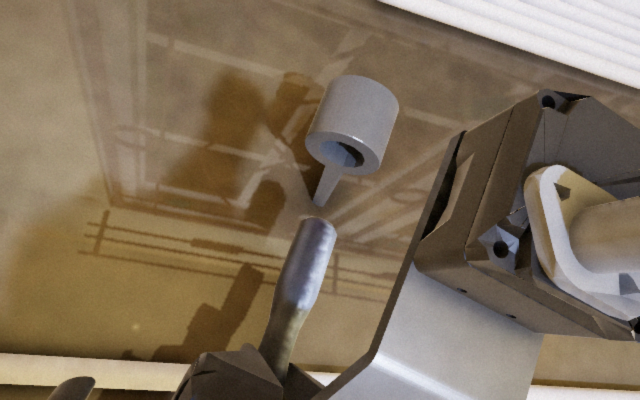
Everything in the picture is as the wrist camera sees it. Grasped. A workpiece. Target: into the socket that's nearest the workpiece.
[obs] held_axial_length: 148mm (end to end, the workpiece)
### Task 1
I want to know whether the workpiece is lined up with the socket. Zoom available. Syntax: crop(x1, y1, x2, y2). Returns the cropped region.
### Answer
crop(190, 30, 520, 360)
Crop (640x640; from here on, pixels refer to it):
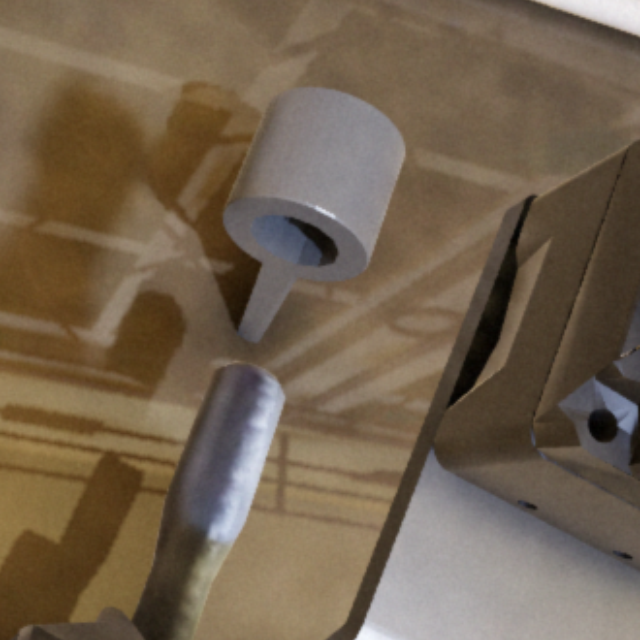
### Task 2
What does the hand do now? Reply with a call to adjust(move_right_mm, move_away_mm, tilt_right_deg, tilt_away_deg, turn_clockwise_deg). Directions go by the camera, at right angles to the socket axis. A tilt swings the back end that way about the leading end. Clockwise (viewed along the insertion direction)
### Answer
adjust(-1.6, -3.0, -1, 12, 0)
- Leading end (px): (250, 379)
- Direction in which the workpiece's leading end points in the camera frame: [0.28, -0.79, 0.55]
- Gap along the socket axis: 33 mm
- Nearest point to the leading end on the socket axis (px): (245, 372)
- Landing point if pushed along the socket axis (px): (298, 249)
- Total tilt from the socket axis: 12°
